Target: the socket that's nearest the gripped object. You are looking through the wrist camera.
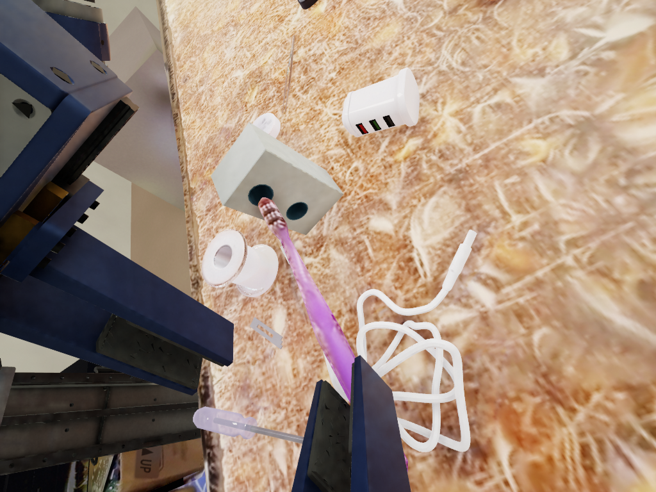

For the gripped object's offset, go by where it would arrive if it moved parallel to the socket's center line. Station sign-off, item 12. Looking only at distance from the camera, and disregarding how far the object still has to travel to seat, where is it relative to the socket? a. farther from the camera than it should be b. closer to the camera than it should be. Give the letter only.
a

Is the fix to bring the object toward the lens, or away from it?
Toward the lens, 2.7 mm.

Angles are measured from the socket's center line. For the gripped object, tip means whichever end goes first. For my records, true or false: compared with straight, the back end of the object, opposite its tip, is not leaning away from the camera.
False

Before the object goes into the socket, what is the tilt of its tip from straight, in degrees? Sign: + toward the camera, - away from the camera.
+6°
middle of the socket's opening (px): [260, 195]
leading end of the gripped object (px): [264, 200]
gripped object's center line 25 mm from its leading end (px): [276, 225]
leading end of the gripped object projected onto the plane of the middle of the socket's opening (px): [262, 197]
